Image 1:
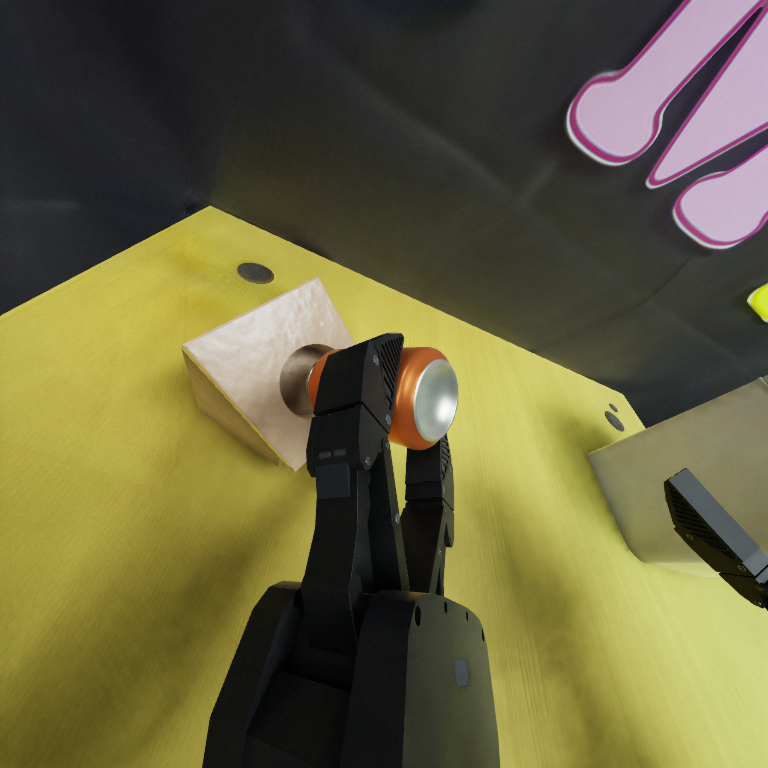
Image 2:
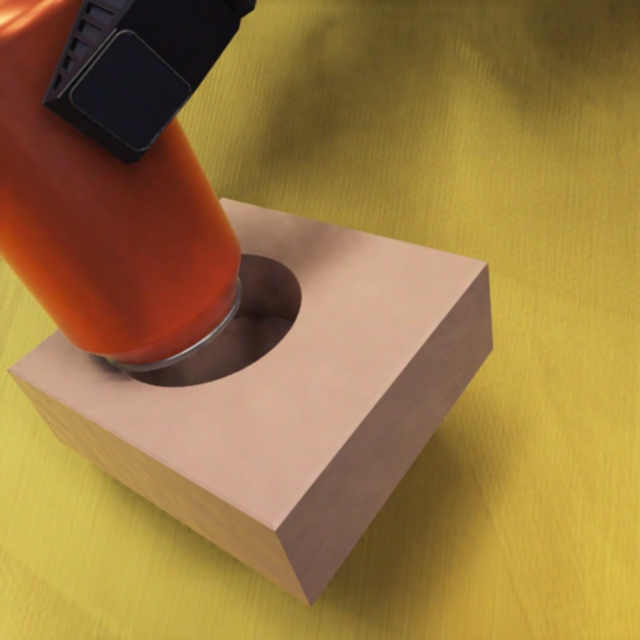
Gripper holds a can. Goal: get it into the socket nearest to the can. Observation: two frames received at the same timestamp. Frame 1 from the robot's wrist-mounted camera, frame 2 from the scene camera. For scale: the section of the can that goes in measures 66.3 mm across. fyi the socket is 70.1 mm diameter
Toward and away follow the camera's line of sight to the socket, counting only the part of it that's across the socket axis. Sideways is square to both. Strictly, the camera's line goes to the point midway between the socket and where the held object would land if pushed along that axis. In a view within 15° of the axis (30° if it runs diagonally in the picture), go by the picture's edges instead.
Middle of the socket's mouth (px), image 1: [319, 382]
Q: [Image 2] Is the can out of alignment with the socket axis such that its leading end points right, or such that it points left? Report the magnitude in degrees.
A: 6° right
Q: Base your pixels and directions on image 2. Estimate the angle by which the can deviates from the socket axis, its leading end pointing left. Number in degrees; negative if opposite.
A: -6
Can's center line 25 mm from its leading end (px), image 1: [348, 387]
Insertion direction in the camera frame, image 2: [0.21, 0.73, 0.65]
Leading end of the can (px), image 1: [331, 384]
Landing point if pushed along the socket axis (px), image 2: [175, 321]
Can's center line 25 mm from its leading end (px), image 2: [138, 261]
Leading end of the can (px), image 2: [172, 314]
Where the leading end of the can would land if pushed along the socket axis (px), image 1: [330, 384]
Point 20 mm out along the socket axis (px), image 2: [187, 270]
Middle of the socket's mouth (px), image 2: [206, 313]
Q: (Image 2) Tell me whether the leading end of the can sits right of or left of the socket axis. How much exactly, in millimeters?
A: 11.0 mm left
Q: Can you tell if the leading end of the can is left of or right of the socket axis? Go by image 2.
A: Left
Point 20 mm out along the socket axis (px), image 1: [329, 383]
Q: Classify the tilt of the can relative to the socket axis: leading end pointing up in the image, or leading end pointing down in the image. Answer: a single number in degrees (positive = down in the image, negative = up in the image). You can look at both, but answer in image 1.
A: -1
